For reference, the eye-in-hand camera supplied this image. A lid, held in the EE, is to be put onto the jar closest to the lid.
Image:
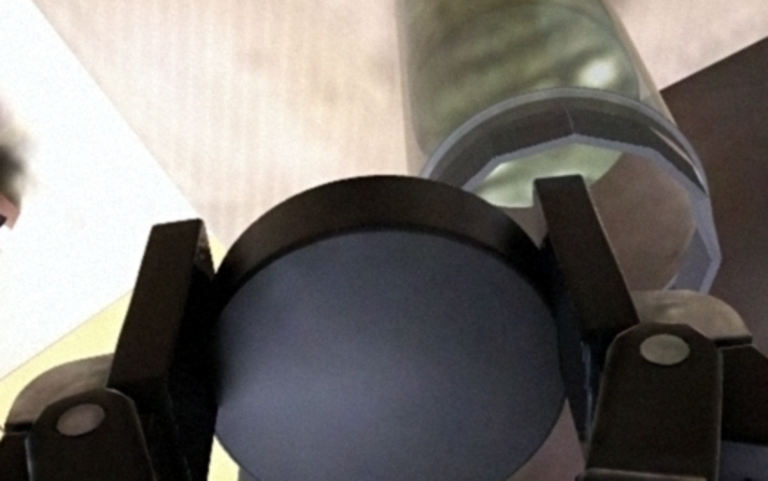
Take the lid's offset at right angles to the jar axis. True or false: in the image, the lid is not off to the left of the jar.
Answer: False
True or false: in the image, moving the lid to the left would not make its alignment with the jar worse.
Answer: False
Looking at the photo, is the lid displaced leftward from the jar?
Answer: Yes
